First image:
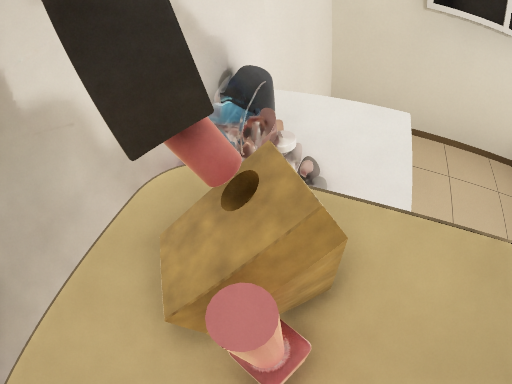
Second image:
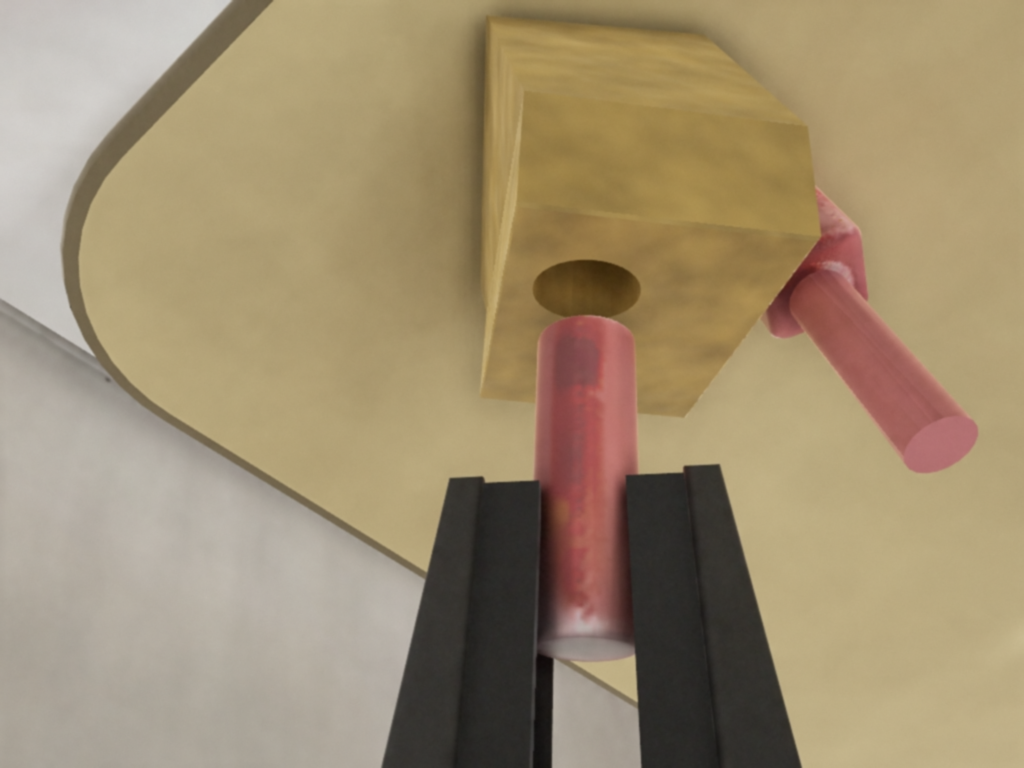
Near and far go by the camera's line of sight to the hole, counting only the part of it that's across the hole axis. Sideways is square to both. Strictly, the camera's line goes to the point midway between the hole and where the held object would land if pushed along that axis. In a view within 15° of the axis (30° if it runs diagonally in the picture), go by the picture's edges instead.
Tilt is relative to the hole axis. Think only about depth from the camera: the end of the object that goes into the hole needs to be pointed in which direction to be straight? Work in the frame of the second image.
Toward the camera

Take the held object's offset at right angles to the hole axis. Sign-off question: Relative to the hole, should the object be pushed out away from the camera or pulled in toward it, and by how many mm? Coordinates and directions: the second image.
Out away from the camera, 1.7 mm

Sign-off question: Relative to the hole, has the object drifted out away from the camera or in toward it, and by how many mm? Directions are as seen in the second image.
In toward the camera, 1.7 mm
